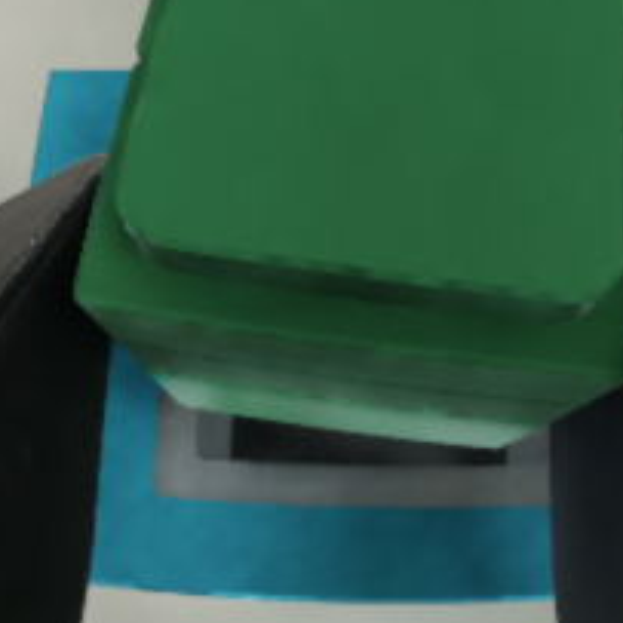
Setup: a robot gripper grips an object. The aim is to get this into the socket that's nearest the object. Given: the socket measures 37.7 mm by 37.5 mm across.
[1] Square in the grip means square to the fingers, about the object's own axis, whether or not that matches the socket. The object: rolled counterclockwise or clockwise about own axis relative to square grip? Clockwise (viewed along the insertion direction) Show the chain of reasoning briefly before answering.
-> Across its leading end, its midline runs from (206, 252) to (516, 295)
Square in the fingers, that would run from (203, 267) to (516, 279)
So it's rolled about 6° clockwise
Final answer: Clockwise
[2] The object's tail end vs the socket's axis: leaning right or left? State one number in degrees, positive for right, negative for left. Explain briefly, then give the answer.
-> Leading end at (361, 275)
30 mm back along its center line: (380, 148)
If it were straight, that would be at (362, 163)
The difference has a component of 17.5 px right
At about 14.7 px/mm, that's 17.5 / 14.7 = 1.2 mm
Its tail end leans asin(1.2 / 30) = 2° that way, so its leading end points left
Final answer: 2
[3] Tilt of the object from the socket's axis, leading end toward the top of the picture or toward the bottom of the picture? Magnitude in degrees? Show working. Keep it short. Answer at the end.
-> Leading end at (361, 275)
30 mm back along its center line: (380, 148)
If it were straight, that would be at (362, 163)
The difference has a component of 16.0 px toward the top of the picture
At about 13.59 px/mm, that's 16.0 / 13.59 = 1.2 mm
Its tail end leans asin(1.2 / 30) = 2° that way, so its leading end points toward the bottom of the picture
Final answer: Down, 2°
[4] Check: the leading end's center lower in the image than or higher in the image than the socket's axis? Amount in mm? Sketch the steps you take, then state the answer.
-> Leading end at (361, 275), socket at (374, 295)
Gap along the axis ≈ 8.3 mm
Pushed straight in, it lands at (360, 294)
Its miss has a component of 0.9 px toward the top of the picture
Scale that way ≈ 8.83 px/mm
Offset = 0.9 / 8.83 = 0.1 mm
Final answer: Higher, 0.1 mm
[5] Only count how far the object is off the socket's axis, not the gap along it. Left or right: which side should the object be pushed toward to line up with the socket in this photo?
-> right
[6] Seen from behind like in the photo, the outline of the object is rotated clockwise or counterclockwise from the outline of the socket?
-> clockwise
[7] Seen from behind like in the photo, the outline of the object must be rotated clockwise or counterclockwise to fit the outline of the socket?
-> counterclockwise
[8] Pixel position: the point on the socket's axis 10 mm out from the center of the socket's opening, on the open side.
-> (376, 271)
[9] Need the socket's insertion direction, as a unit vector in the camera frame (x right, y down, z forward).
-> [-0.02, 0.38, 0.92]
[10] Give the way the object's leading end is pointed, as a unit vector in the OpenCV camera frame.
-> [-0.06, 0.42, 0.91]
